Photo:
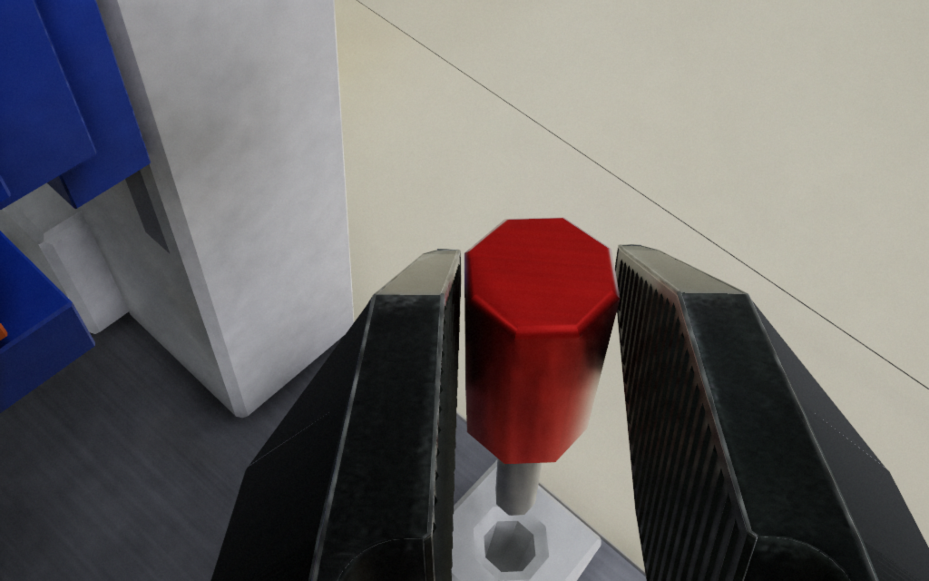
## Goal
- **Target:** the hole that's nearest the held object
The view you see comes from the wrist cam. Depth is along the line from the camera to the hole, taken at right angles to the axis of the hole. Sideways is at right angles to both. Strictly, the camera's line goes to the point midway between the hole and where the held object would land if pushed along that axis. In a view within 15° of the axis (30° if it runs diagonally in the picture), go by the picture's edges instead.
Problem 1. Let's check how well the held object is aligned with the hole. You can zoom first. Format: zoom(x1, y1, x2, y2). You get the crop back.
zoom(400, 371, 610, 581)
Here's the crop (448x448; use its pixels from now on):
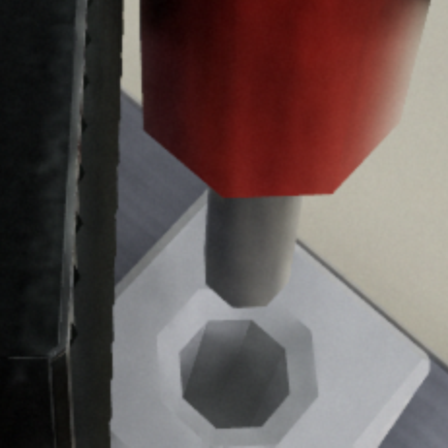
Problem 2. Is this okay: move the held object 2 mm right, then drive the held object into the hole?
No. Swing the held object's back end 5° right, pivoting on its leading end. Then make that move, and guide it straight in.
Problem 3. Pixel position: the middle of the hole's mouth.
[236, 365]
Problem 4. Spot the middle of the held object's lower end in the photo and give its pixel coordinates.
[243, 292]
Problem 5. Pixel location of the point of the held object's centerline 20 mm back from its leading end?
[256, 178]
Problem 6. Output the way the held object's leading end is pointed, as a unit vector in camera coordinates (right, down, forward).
[0.01, 0.59, 0.81]
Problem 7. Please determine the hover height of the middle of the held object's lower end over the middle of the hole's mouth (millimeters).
16
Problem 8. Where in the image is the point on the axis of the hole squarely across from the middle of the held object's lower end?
[263, 297]
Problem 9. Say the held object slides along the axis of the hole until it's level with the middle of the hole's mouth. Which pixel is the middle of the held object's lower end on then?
[218, 360]
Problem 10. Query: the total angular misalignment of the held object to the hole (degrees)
5
